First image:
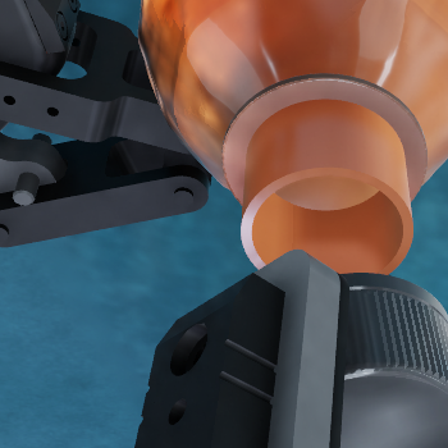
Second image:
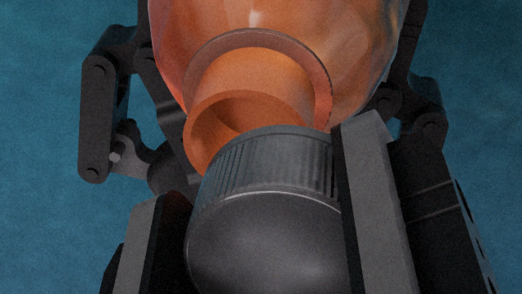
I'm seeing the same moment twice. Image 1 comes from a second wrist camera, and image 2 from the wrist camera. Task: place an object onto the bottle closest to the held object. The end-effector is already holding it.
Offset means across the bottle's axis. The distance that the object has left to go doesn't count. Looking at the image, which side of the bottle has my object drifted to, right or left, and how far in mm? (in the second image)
Right, 9 mm
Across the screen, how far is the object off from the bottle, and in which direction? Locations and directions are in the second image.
9 mm to the right
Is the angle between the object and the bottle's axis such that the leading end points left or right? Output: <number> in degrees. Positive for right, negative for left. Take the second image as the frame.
+1
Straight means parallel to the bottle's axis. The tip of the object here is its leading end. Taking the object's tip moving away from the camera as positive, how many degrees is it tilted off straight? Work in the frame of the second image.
5°
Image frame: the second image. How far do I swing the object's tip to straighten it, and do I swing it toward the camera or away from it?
5°, toward the camera
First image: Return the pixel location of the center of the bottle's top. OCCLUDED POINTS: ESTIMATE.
[328, 234]
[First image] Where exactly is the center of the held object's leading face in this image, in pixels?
[348, 348]
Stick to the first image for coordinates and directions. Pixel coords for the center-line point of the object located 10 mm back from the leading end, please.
[356, 403]
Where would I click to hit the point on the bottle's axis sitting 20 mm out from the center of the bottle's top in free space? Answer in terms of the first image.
[331, 337]
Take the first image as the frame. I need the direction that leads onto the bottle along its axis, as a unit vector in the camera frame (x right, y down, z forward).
[-0.12, -0.69, 0.72]
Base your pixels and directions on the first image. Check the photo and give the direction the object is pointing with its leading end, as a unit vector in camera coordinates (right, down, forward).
[-0.20, -0.66, 0.72]
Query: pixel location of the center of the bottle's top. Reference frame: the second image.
[246, 145]
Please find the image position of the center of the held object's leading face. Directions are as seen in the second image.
[287, 199]
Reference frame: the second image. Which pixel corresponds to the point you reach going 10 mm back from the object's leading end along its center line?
[283, 237]
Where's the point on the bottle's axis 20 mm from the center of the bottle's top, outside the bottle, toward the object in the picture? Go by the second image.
[231, 216]
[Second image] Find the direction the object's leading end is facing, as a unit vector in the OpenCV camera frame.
[0.11, -0.53, 0.84]
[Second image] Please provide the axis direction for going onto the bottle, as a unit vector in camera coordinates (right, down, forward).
[0.11, -0.59, 0.80]
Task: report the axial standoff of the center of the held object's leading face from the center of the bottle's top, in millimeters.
15
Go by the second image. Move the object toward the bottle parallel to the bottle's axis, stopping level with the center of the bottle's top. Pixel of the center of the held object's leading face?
[293, 148]
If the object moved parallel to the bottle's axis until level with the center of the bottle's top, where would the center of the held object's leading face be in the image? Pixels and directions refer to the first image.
[345, 275]
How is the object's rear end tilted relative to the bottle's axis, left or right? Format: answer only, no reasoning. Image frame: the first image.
Right
